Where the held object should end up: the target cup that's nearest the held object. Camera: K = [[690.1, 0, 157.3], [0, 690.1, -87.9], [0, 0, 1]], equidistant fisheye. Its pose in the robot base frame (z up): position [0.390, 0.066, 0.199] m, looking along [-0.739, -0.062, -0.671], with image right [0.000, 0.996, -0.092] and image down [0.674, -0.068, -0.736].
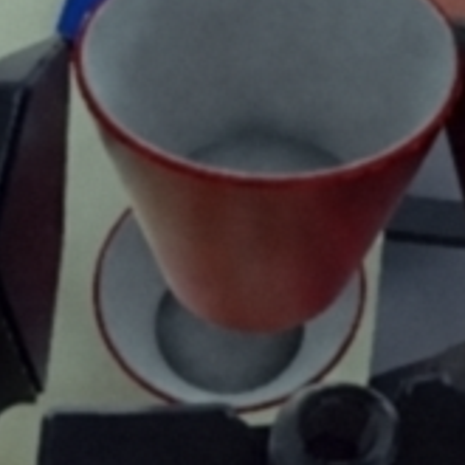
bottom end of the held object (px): (258, 252)
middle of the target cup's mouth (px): (229, 282)
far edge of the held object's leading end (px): (259, 182)
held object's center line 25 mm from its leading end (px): (264, 162)
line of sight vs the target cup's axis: 17 degrees
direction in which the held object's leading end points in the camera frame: [0.06, 0.90, 0.44]
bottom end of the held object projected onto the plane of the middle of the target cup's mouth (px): (256, 270)
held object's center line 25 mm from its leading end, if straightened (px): (263, 199)
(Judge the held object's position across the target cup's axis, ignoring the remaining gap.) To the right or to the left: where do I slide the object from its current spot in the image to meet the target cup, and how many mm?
To the left, 5.2 mm
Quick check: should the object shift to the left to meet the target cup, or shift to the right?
It should shift to the left.
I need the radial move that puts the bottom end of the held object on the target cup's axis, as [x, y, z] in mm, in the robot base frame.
[2.3, -5.4, 0.0]
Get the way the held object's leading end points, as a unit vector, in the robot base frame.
[0.28, -0.03, -0.96]
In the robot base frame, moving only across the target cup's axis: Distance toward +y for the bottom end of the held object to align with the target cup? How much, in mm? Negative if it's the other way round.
-5.4
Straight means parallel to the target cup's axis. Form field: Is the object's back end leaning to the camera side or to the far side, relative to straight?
The back end leans 16° to the far side.
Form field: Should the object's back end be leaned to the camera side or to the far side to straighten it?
The back end should be leaned 16° to the camera side.
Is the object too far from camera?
Yes
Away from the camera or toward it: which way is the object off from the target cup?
away
